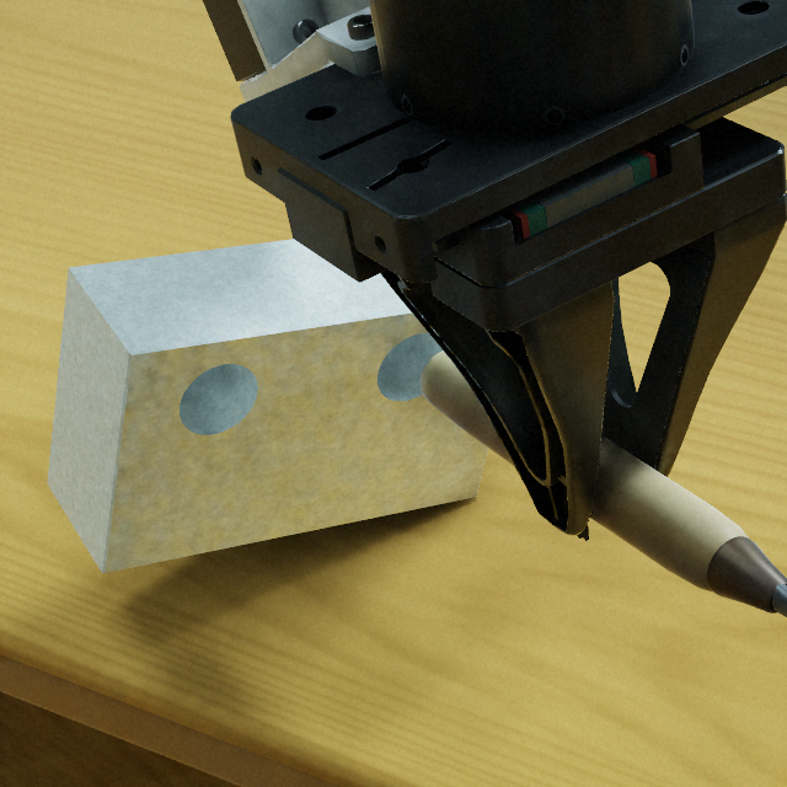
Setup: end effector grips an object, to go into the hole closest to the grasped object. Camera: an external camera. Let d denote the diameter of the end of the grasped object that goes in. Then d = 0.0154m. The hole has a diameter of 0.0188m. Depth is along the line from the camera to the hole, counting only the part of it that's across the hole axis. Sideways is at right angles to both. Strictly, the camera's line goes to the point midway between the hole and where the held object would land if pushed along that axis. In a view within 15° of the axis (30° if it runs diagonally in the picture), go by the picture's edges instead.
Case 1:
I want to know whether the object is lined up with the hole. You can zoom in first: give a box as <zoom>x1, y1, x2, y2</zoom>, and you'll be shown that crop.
<zoom>360, 250, 560, 450</zoom>
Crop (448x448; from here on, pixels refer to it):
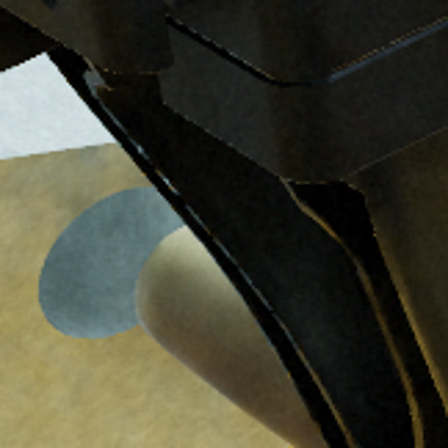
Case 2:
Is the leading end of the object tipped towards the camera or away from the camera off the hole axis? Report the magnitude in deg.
6.9° away
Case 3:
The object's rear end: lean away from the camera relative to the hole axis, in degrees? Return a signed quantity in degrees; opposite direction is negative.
-6.9
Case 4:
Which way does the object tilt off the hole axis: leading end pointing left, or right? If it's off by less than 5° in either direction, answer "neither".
Left
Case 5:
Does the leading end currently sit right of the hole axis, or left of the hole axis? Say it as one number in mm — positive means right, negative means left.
3.7
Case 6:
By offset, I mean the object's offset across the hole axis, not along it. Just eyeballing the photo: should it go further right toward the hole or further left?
It should go further left.
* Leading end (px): (178, 277)
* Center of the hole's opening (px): (119, 263)
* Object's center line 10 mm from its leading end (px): (234, 313)
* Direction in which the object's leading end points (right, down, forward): [-0.54, -0.38, 0.75]
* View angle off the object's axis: 42.0°
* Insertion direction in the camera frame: [-0.48, -0.56, 0.68]
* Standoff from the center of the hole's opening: 5.2 mm
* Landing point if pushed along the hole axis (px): (153, 249)
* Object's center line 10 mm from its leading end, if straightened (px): (227, 332)
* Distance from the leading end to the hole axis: 4.1 mm
